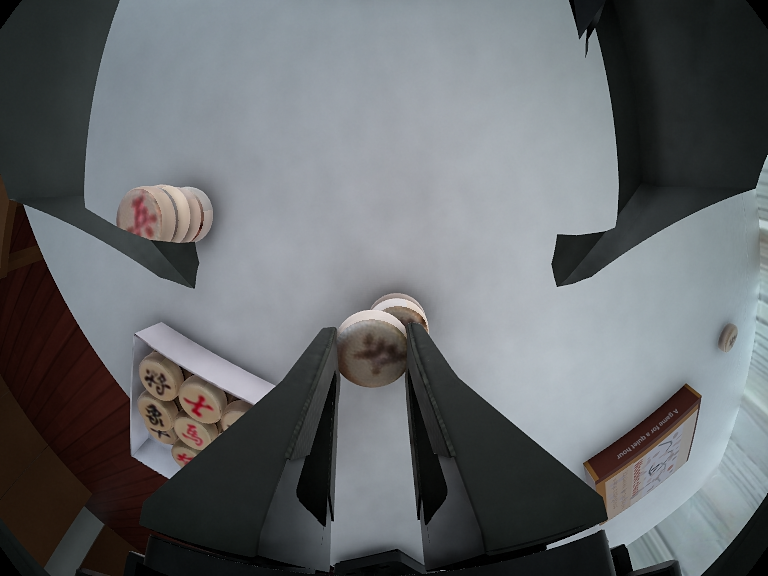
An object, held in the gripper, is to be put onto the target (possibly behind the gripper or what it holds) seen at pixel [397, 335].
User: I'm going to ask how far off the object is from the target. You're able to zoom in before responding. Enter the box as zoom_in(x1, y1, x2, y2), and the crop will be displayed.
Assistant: zoom_in(310, 260, 520, 470)
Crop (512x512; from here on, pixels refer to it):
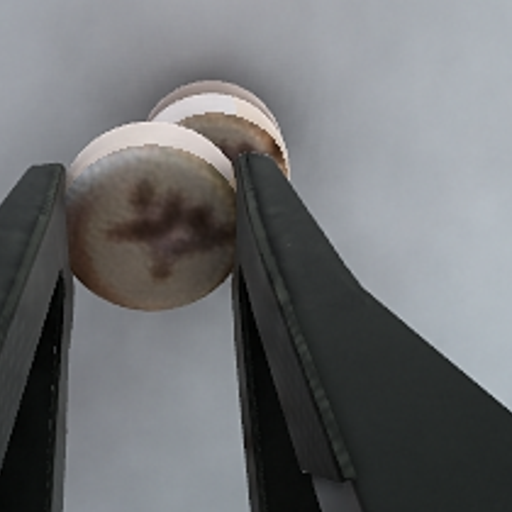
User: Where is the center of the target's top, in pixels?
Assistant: [213, 184]
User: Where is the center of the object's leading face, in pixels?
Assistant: [151, 203]
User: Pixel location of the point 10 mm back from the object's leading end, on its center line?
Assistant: [151, 234]
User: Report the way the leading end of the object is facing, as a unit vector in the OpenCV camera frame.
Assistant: [-0.03, -0.25, 0.97]
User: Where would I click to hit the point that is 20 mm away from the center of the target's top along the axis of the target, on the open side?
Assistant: [222, 244]
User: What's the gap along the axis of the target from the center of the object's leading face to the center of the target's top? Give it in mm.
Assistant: 15.8 mm
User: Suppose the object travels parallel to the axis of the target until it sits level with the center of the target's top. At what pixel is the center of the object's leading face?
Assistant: [152, 159]
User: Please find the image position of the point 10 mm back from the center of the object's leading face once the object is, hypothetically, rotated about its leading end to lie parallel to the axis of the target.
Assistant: [151, 237]
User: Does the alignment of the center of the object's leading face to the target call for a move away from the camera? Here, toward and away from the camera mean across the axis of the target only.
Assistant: Yes
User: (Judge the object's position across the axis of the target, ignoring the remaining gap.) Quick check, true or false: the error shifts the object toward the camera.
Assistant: True
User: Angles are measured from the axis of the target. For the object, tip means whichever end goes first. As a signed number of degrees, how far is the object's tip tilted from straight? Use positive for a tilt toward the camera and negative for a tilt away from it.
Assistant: -3°
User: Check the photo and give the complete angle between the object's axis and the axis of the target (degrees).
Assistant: 3°
